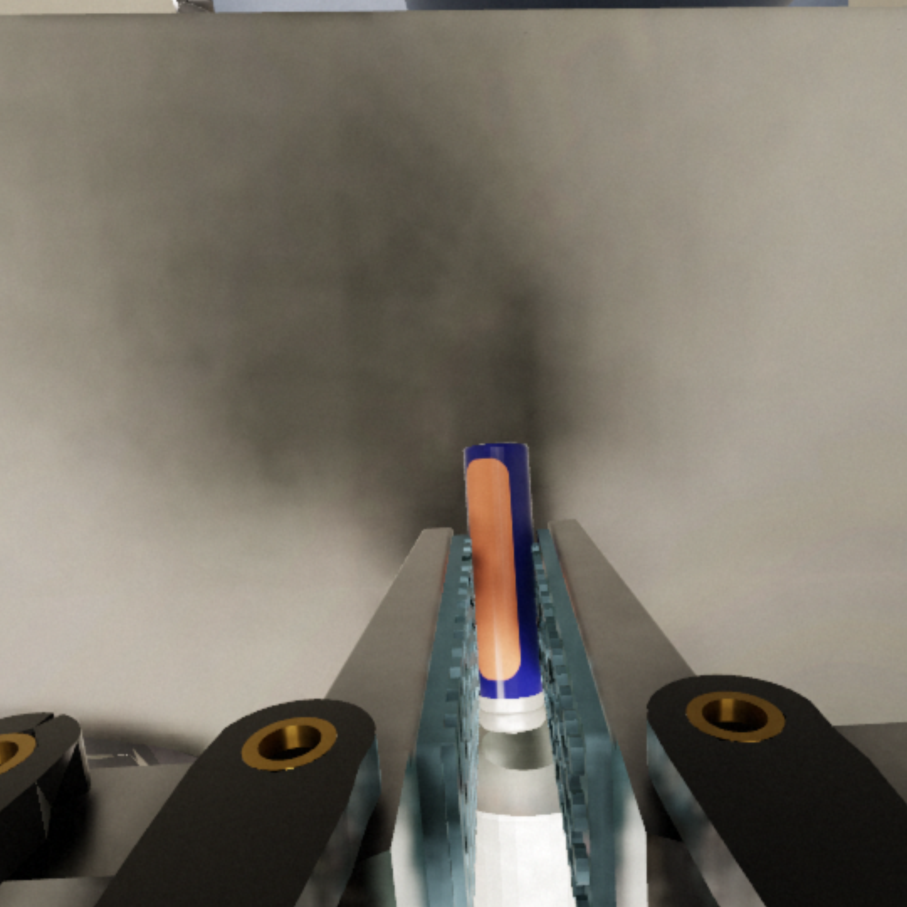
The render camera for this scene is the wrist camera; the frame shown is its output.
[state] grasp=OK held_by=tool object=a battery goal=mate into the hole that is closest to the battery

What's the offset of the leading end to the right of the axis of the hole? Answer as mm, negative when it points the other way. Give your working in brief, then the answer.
Leading end at (513, 730), hole at (523, 744)
Gap along the axis ≈ 2.9 mm
Pushed straight in, it lands at (513, 746)
Its miss has a component of 10.0 px to the left
Scale that way ≈ 6.4 px/mm
Offset = 10.0 / 6.4 = 1.6 mm
=> -1.6
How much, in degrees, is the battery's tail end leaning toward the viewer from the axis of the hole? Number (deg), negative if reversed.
-15
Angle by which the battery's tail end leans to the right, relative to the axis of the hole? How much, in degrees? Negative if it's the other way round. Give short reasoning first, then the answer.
Leading end at (513, 730)
30 mm back along its center line: (501, 536)
If it were straight, that would be at (505, 544)
The difference has a component of 4.2 px to the left
At about 6.57 px/mm, that's 4.2 / 6.57 = 0.6 mm
Its tail end leans asin(0.6 / 30) = 1° that way, so its leading end points to the right
=> -1
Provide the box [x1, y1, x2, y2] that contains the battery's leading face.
[480, 720, 545, 740]
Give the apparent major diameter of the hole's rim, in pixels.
86 px
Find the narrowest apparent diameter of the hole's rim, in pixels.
49 px
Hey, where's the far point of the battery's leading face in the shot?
(513, 720)
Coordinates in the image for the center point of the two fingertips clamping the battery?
(505, 601)
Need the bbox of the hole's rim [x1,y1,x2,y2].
[480, 721, 567, 770]
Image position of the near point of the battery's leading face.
(513, 740)
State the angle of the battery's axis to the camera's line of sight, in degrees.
74°
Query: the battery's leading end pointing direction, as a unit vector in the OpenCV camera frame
[0.06, 1.00, -0.06]
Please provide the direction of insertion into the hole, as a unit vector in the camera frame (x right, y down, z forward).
[0.05, 0.98, 0.20]
